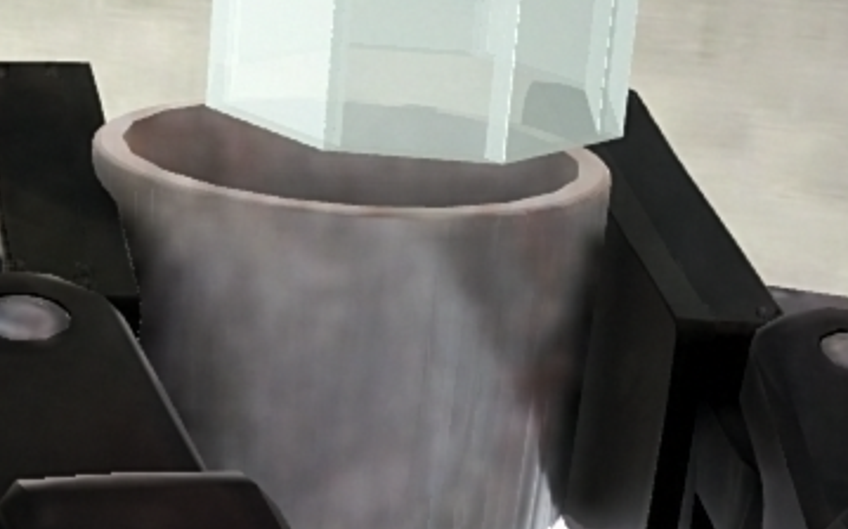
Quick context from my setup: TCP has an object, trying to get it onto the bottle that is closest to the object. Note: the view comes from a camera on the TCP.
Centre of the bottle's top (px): (408, 96)
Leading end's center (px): (348, 145)
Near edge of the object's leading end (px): (339, 211)
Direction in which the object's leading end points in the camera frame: [0.04, -0.97, -0.24]
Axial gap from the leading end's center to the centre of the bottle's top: 2.8 mm
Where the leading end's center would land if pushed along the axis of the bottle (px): (352, 102)
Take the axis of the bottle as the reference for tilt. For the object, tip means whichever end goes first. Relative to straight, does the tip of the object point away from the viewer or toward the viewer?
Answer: away
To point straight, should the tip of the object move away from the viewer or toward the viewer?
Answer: toward
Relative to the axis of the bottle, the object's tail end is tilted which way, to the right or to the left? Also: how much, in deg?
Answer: 0 degrees
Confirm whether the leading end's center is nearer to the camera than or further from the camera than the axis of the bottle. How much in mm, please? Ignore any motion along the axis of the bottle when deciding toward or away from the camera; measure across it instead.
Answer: 2.4 mm nearer
